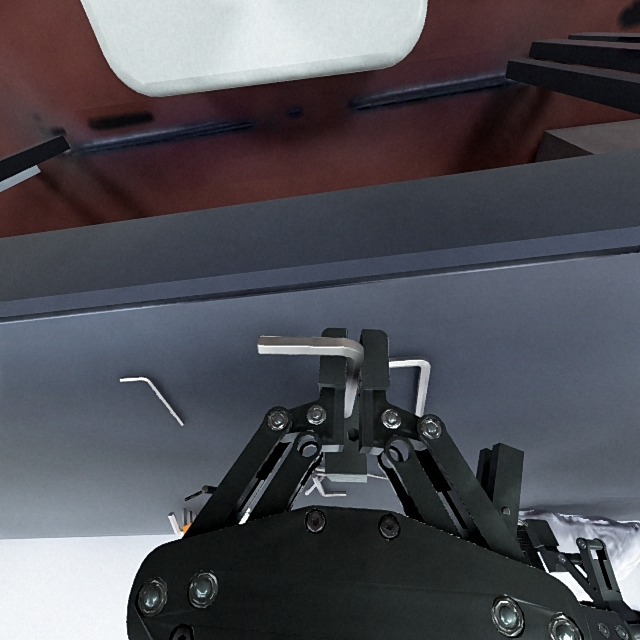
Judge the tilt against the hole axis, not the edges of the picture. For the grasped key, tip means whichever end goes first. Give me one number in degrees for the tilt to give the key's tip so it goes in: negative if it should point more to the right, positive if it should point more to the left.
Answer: -5.0°
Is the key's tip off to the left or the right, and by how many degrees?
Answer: The left, 5.0°
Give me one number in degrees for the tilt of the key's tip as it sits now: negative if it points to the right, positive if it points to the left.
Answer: +5.0°
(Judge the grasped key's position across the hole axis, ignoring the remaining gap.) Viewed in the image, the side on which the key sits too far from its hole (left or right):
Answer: Left
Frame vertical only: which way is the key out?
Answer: Toward the top
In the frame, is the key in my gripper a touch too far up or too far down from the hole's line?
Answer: up
